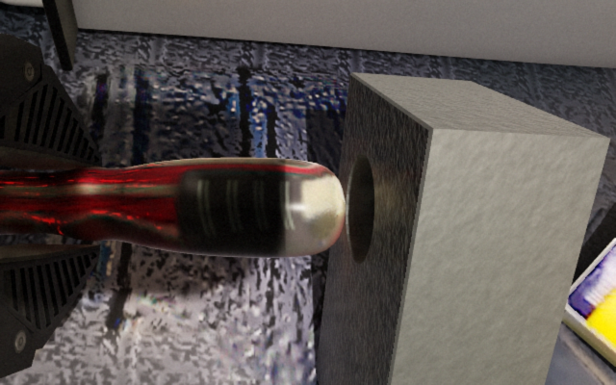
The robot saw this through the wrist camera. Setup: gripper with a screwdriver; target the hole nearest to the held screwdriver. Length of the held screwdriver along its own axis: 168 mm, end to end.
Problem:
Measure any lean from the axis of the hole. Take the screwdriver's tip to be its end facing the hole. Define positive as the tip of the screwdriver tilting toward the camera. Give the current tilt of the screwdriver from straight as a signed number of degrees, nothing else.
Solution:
13

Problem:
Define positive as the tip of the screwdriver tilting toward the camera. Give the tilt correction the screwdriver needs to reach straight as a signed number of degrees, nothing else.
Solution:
-13

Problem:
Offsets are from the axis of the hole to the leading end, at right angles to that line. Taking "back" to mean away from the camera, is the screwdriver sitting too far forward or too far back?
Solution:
too far back

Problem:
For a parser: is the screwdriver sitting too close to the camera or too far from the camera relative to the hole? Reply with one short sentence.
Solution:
It is too far from the camera.

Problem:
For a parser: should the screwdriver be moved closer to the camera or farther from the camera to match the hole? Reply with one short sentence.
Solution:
It should be moved closer to the camera.
